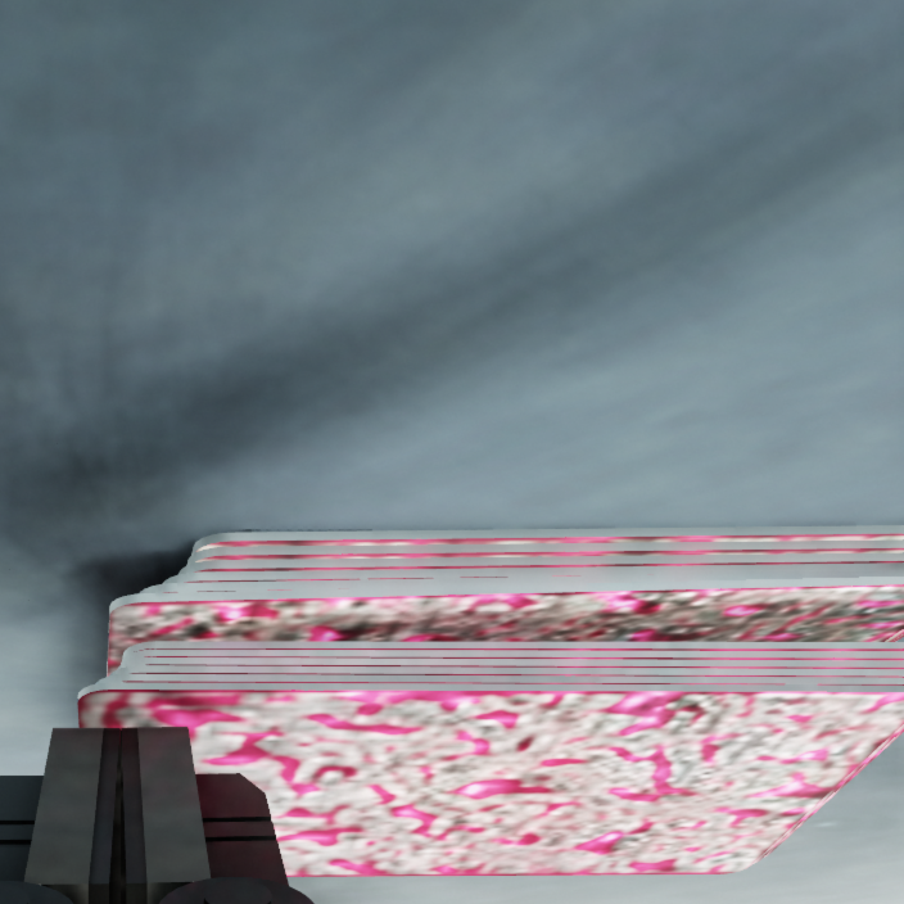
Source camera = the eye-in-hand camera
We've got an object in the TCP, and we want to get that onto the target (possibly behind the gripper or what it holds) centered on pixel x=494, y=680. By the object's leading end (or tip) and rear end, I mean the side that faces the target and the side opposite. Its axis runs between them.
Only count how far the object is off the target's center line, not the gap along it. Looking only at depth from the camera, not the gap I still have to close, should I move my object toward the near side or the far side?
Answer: Toward the near side.
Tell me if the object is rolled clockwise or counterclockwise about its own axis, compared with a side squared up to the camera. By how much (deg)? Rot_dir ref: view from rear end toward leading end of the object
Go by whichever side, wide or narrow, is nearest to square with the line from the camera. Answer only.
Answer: clockwise, 14°
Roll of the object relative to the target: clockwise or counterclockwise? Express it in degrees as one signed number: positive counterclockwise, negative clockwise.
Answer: 2
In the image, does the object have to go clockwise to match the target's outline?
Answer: Yes.
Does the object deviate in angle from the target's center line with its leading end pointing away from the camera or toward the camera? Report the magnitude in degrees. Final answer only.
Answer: away, 8°
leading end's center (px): (497, 754)
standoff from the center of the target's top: 8 mm
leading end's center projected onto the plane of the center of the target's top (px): (489, 692)
